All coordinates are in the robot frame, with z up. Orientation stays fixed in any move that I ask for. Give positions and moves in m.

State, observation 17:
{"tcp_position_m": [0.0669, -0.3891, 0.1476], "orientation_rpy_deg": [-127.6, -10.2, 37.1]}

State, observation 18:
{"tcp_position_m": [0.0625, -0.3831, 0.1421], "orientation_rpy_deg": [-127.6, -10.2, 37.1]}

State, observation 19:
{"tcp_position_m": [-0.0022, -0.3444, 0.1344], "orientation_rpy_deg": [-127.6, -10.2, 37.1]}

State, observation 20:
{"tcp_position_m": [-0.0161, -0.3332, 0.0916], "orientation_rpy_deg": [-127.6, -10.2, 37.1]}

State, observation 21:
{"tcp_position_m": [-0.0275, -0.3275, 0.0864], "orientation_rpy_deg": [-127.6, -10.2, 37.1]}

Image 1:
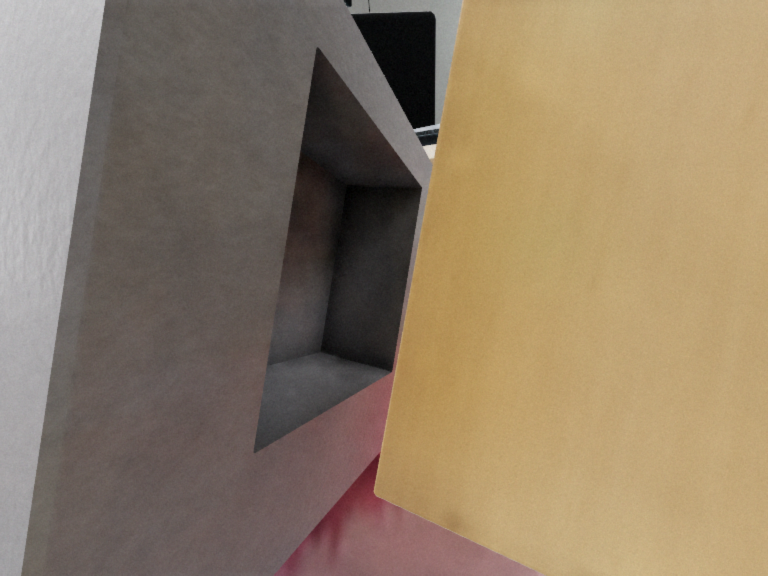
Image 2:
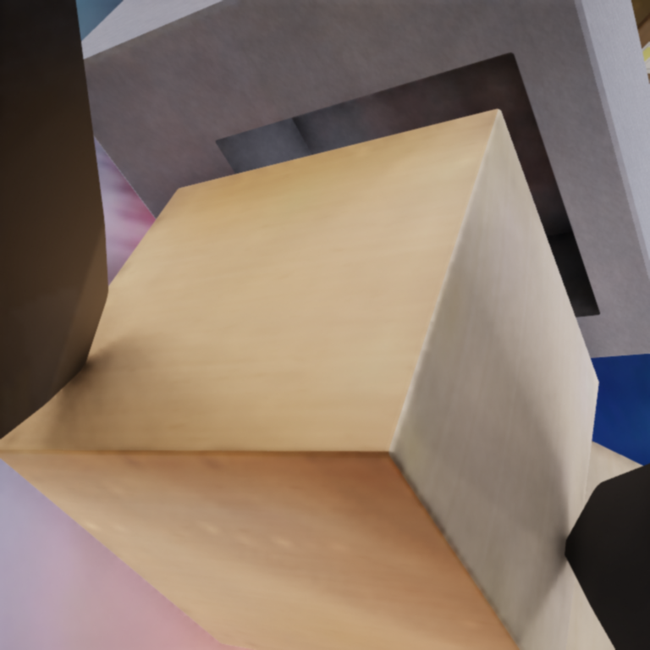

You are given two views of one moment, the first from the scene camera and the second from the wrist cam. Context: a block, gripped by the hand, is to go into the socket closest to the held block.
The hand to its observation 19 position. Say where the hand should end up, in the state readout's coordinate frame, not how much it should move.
[-0.0022, -0.3444, 0.1344]

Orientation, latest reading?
[-127.6, -10.2, 37.1]
